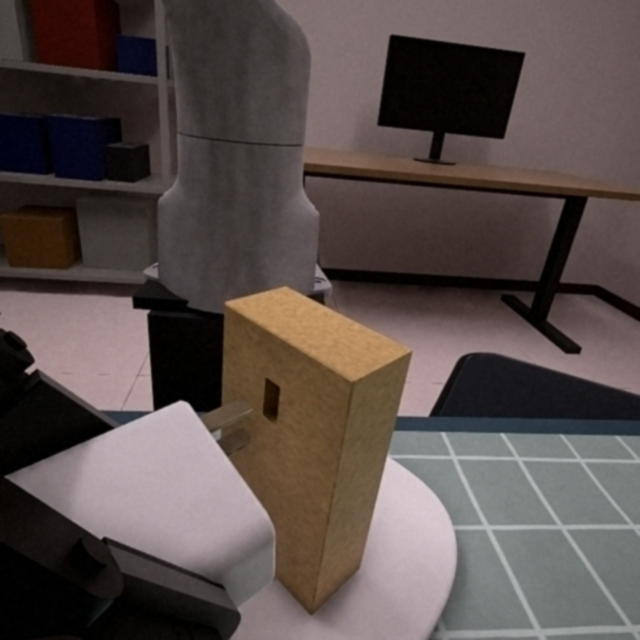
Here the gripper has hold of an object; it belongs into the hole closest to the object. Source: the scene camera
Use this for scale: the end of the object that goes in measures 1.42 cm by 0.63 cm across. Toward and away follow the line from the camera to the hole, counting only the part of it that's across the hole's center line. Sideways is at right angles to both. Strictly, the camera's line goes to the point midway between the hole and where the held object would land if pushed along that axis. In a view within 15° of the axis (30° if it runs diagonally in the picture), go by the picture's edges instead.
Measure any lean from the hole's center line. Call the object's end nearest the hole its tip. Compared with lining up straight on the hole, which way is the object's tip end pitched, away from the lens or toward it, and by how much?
Toward the lens, 11°

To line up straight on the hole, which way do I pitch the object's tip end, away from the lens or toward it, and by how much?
Away from the lens, 11°

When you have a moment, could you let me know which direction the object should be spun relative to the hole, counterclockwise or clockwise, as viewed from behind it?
Counterclockwise

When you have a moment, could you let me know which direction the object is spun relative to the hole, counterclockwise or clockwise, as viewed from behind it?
Clockwise

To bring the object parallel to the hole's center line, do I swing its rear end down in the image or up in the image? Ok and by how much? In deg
0°

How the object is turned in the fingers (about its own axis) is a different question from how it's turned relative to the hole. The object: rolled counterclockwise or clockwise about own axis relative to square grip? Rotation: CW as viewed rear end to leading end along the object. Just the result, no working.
Clockwise

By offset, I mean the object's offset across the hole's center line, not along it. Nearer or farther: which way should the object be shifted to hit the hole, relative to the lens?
Farther

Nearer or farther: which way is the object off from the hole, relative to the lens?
Nearer
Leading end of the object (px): (248, 420)
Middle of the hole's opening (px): (271, 401)
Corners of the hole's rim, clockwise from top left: (265, 376), (280, 387), (276, 425), (262, 414)
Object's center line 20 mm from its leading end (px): (183, 452)
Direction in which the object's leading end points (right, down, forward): [0.79, -0.31, 0.53]
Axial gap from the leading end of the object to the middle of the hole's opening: 13.1 mm
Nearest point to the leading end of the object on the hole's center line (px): (237, 417)
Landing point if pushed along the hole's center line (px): (282, 403)
